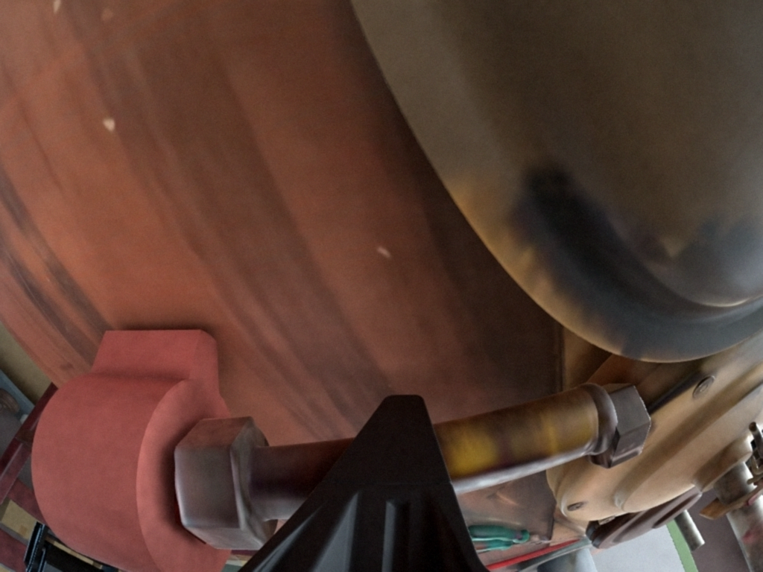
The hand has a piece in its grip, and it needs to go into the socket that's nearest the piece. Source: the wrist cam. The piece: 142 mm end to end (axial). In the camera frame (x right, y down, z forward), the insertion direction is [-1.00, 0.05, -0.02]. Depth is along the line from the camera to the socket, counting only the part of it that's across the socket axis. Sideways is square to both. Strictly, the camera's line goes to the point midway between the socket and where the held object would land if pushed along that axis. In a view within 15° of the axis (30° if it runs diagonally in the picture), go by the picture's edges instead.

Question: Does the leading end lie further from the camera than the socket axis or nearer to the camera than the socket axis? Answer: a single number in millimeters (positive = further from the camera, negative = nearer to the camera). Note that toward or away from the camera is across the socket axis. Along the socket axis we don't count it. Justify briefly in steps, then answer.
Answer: Leading end at [204, 484], socket at [203, 484]
Gap along the axis ≈ 6.4 mm
Pushed straight in, it lands at [187, 482]
Its miss has a component of 16.1 px nearer to the camera
Scale that way ≈ 1.4 px/mm
Offset = 16.1 / 1.4 = 11.5 mm
Final answer: -11.5
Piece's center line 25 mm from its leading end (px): [277, 482]
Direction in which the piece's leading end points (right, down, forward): [-0.99, 0.15, -0.07]
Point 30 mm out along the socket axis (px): [284, 491]
